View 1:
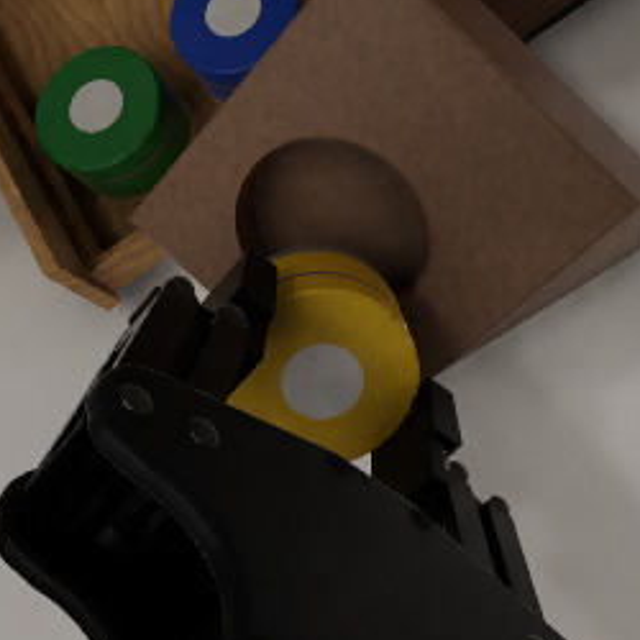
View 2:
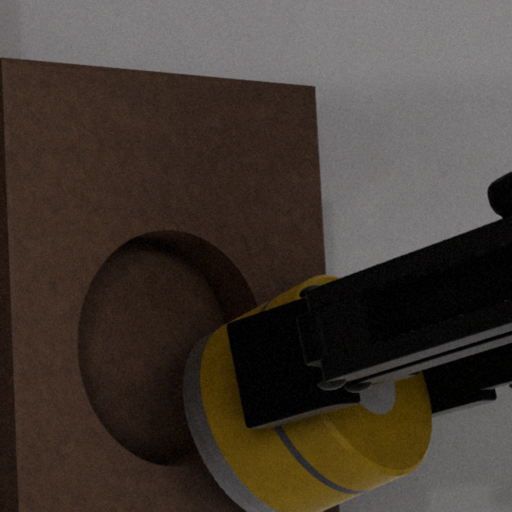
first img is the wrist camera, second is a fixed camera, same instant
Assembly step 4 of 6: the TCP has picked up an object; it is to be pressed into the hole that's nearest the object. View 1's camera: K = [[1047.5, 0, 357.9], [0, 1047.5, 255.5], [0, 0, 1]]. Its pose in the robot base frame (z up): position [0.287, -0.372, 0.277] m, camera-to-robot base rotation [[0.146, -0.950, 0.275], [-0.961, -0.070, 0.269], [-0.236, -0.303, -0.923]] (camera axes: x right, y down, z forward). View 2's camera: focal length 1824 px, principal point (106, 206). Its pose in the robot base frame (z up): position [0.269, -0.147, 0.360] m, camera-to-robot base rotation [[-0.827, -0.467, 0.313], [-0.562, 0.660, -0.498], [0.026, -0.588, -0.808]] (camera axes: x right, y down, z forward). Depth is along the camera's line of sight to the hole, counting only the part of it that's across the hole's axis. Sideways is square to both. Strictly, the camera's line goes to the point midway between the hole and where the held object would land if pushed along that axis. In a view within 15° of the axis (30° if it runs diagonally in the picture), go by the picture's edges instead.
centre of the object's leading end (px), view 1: (312, 327)
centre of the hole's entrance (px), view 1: (330, 234)
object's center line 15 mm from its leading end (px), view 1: (317, 356)
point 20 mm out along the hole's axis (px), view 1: (300, 274)
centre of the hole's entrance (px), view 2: (174, 347)
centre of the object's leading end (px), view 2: (253, 426)
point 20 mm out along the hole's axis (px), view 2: (243, 341)
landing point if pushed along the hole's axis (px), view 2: (224, 427)
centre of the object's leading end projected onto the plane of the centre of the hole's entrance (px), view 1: (324, 309)
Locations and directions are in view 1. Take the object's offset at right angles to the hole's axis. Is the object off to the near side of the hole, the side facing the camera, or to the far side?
far
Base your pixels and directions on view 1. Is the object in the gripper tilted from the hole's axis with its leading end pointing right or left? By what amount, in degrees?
15° left
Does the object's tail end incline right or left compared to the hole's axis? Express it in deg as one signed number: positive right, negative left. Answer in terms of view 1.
15
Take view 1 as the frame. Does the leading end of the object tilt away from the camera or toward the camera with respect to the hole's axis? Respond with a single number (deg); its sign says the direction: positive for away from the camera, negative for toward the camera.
18
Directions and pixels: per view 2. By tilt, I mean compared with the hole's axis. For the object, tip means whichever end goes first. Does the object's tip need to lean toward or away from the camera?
It needs to lean away from the camera.
